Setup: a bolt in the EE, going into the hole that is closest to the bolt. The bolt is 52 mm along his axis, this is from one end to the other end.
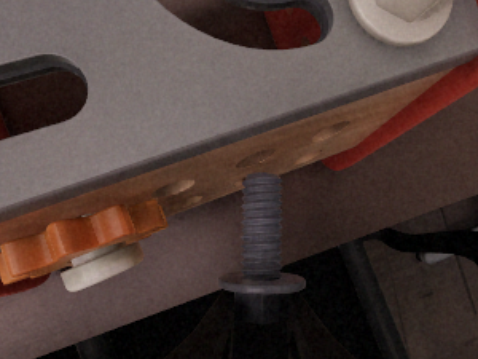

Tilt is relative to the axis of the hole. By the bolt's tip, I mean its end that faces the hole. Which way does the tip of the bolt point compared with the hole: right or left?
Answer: Right
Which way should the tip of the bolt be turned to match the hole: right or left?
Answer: Left
